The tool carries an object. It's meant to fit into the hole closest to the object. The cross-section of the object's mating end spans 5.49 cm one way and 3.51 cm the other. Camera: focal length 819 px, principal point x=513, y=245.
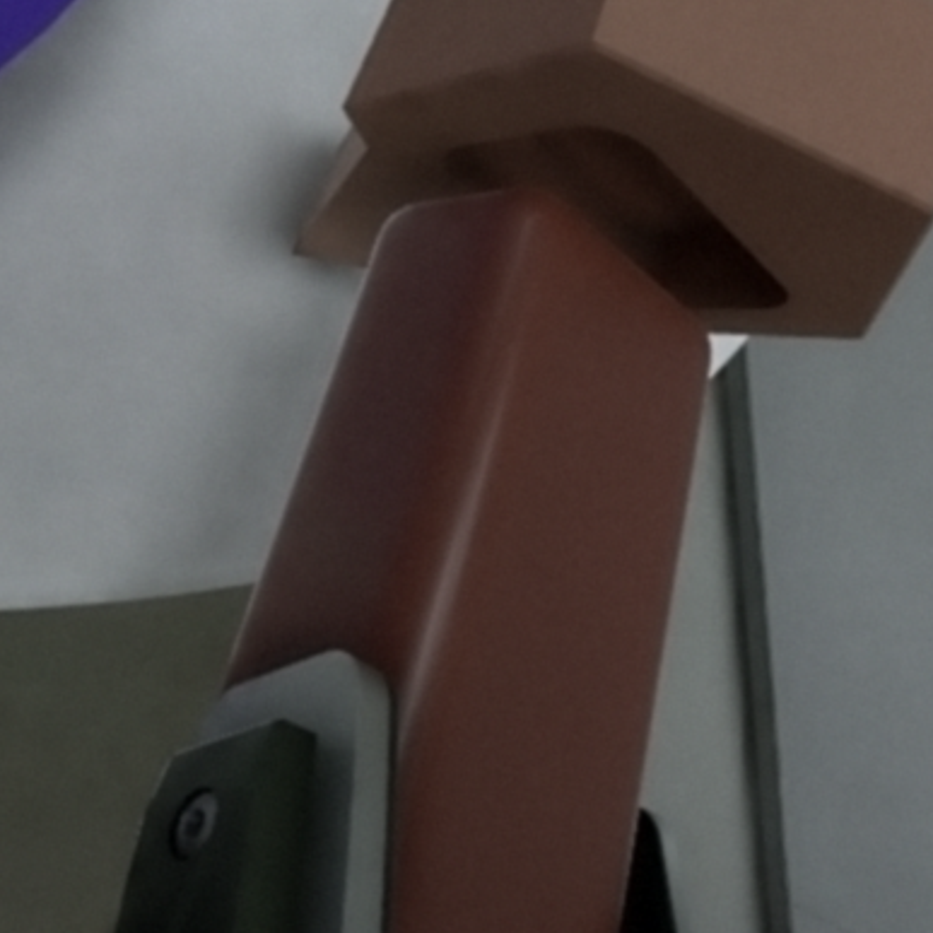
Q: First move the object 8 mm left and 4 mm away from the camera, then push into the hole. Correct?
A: No. That move goes the wrong way. Swing the object's back end 3 deg left, pivoting on its leading end. Turn it 2 deg counterclockwise, as seen from its back end. Shift the object 8 mm right and 4 mm away from the camera. Then slide it straight in.
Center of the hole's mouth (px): x=620, y=234
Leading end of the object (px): x=563, y=260
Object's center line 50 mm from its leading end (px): x=481, y=581
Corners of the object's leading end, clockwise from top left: x=403, y=197, x=545, y=174, x=707, y=318, x=575, y=319
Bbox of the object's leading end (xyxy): [403, 174, 707, 319]
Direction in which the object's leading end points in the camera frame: [0.25, -0.89, 0.38]
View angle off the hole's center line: 66 deg
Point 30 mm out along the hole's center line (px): x=572, y=402
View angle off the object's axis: 67 deg
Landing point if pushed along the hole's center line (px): x=577, y=212
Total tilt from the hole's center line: 3 deg
